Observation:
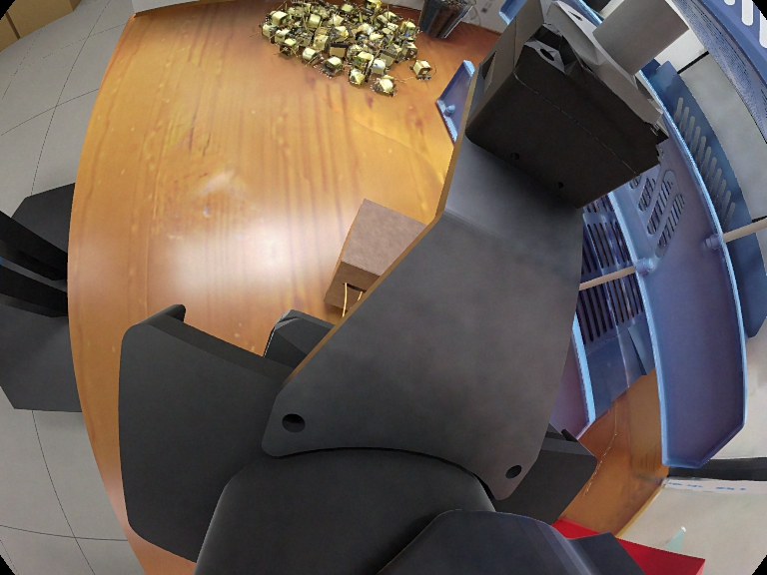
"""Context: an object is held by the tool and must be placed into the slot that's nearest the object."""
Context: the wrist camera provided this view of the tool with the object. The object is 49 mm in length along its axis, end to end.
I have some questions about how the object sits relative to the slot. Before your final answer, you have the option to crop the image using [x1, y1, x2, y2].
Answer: [320, 240, 420, 340]
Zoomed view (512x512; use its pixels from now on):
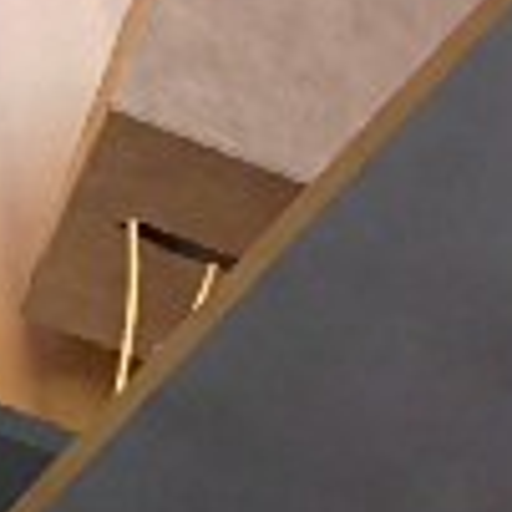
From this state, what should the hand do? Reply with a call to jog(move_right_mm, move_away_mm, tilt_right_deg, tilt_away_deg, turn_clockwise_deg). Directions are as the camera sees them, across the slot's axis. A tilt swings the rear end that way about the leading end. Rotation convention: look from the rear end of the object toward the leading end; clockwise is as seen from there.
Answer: jog(0.0, 0.4, -1, 6, 0)
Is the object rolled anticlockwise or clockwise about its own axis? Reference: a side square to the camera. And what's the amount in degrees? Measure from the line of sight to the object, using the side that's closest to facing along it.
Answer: 23° clockwise
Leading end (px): (222, 269)
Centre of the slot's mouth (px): (224, 262)
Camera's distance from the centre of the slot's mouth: 17.3 cm
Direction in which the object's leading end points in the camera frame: [0.17, -0.78, 0.60]
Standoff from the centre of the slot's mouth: 1.1 mm
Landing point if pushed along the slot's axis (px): (224, 260)
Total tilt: 6°
